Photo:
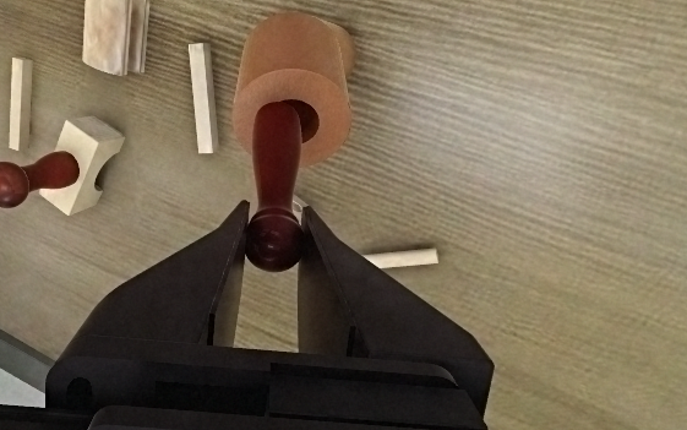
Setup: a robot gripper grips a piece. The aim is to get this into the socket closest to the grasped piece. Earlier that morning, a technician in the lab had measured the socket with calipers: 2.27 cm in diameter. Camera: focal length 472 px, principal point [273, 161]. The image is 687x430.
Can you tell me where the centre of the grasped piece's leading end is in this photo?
[277, 119]
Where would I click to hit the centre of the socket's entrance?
[291, 123]
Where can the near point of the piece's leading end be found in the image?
[277, 100]
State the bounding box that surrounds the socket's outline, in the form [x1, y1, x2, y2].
[263, 99, 319, 145]
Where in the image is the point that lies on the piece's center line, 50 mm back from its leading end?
[274, 209]
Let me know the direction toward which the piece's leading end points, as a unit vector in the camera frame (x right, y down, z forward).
[0.03, -0.64, 0.77]
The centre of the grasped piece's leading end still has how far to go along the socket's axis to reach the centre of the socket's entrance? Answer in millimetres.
1.4 mm
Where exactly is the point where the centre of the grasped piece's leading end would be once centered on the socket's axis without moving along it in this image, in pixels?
[291, 125]
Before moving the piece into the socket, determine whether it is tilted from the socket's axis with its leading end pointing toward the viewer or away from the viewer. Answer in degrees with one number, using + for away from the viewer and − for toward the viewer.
0
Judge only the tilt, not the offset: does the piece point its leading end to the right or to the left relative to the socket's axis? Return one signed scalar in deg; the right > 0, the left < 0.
0
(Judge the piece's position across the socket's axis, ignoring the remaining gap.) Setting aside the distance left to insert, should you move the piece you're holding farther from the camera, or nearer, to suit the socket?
Farther
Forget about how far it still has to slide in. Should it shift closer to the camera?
No
